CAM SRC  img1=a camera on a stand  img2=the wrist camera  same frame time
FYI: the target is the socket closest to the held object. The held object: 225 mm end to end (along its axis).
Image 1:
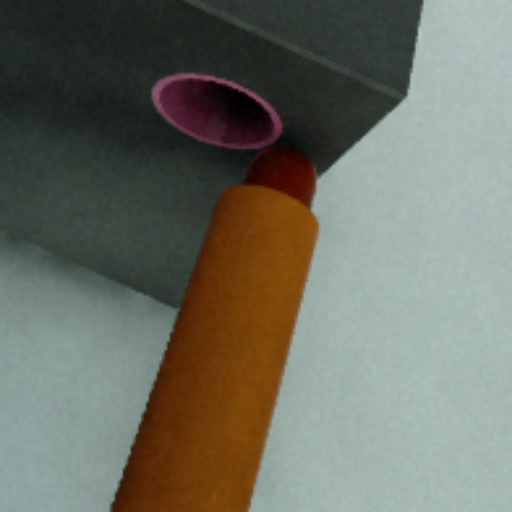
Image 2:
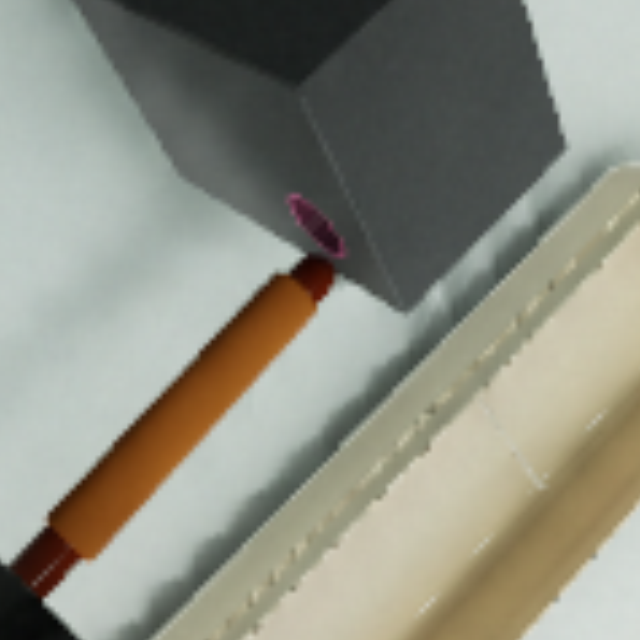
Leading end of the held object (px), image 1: (287, 161)
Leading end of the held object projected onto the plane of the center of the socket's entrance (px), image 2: (330, 258)
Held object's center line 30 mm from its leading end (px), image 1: (209, 412)
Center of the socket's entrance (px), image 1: (215, 112)
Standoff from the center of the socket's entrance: 1.1 mm
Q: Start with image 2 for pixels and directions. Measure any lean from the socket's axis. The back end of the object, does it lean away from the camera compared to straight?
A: No
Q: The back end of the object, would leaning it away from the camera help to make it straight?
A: Yes
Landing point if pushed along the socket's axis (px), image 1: (289, 153)
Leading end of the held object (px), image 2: (325, 263)
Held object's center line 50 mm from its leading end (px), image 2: (112, 491)
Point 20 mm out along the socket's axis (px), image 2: (226, 314)
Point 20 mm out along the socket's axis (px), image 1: (165, 280)
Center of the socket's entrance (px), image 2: (316, 226)
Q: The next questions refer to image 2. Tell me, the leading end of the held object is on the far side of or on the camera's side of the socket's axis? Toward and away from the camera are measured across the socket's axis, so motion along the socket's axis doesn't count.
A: Far side
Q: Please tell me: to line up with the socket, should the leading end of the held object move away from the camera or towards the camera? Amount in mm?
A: Towards, 7.5 mm
